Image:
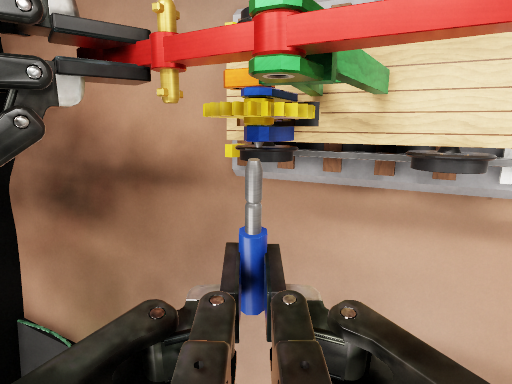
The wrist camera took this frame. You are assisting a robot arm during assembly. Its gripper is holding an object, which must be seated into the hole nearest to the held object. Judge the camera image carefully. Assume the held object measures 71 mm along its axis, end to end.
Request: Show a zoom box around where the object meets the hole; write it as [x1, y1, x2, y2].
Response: [160, 40, 360, 240]
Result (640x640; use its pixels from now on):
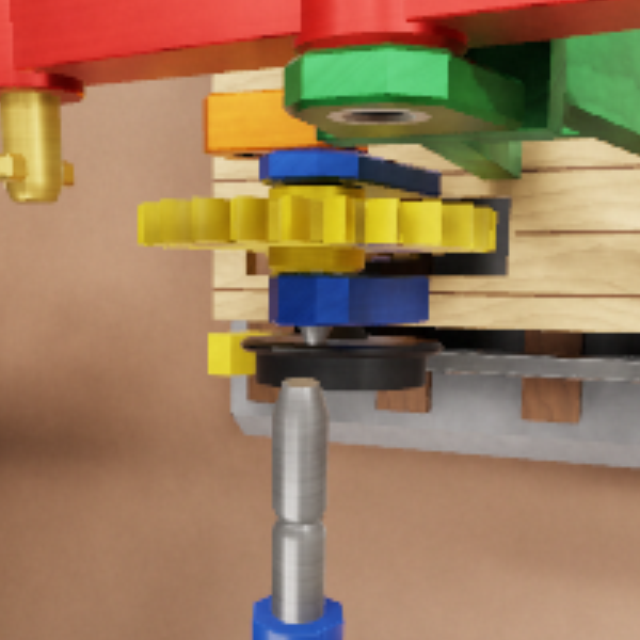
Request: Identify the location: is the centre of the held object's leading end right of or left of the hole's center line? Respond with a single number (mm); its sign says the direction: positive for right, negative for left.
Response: -8.8
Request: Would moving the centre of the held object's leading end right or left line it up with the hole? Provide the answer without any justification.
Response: Right
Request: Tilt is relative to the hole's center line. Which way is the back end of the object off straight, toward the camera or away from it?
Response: Away from the camera, by 11°.
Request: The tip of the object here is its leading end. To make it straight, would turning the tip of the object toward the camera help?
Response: No
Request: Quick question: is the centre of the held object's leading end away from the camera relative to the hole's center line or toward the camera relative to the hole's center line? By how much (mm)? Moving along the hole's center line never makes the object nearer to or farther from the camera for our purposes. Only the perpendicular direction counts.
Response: Can't tell exactly from this view: somewhere between 3.0 mm toward and 7.0 mm away. I'd look again from closer, or from another side.
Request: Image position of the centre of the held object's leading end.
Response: (301, 382)
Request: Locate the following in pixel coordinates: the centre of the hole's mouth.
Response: (378, 115)
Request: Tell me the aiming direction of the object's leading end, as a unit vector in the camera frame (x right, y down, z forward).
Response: [0.02, -0.93, -0.37]
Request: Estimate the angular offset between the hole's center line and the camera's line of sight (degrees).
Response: 82°
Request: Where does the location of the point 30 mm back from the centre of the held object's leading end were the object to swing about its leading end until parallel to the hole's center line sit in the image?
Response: (299, 618)
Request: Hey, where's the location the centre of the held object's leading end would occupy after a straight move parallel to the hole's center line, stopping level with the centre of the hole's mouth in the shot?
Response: (303, 115)
